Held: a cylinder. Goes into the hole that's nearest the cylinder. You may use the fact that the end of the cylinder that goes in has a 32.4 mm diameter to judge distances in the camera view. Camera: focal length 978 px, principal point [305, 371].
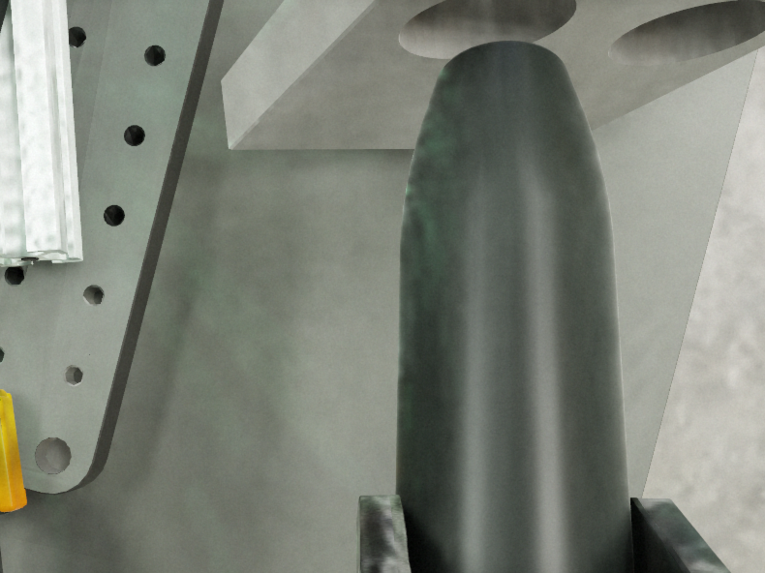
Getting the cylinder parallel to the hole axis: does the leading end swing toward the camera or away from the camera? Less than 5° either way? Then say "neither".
Toward
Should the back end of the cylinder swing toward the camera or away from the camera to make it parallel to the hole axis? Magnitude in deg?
16° away
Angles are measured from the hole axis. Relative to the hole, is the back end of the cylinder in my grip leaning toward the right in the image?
No
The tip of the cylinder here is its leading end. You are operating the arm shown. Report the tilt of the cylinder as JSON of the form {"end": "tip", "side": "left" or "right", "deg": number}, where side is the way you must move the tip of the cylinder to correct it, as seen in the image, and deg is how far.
{"end": "tip", "side": "left", "deg": 5}
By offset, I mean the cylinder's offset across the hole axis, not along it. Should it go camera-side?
No.
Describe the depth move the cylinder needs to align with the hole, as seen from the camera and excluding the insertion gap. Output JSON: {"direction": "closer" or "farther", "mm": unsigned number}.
{"direction": "farther", "mm": 5}
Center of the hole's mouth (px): [486, 25]
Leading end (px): [500, 75]
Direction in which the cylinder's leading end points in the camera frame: [0.04, -0.95, 0.30]
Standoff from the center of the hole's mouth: 12 mm
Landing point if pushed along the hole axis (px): [493, 14]
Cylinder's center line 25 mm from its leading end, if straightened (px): [516, 199]
